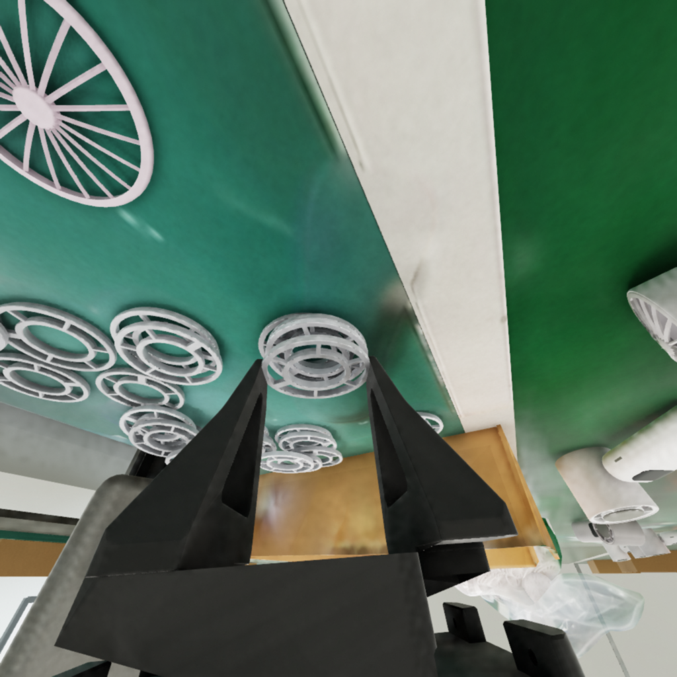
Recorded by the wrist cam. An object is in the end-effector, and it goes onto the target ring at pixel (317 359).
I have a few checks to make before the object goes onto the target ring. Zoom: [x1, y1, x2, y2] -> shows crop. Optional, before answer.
[220, 260, 390, 430]
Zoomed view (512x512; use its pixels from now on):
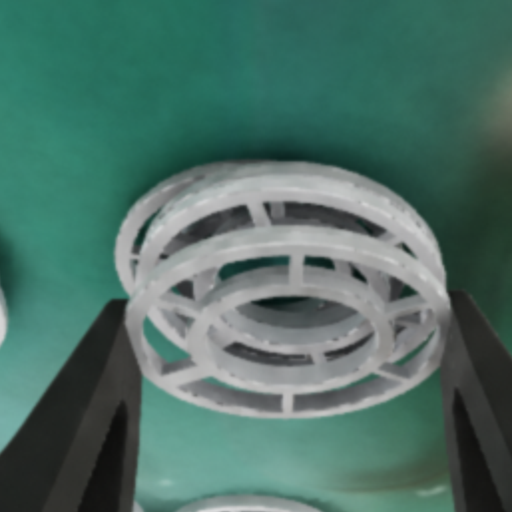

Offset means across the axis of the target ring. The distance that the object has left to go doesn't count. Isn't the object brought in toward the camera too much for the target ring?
Yes

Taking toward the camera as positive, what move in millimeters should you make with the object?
-2 mm

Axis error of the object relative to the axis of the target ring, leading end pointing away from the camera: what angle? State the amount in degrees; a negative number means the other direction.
-3

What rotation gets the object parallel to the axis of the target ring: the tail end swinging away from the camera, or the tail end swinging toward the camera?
Toward

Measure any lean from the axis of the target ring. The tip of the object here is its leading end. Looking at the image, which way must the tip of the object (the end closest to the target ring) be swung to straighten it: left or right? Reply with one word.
right

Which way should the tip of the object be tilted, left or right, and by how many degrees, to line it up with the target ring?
Right, 4 degrees
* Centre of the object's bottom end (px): (291, 322)
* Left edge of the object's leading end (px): (132, 320)
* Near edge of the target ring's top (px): (299, 190)
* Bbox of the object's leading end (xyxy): [131, 223, 446, 394]
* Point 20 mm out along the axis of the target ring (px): (284, 405)
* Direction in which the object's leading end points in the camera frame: [-0.05, -0.78, 0.62]
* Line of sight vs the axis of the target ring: 53°
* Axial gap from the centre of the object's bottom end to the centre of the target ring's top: 6 mm
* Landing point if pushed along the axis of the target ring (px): (293, 293)
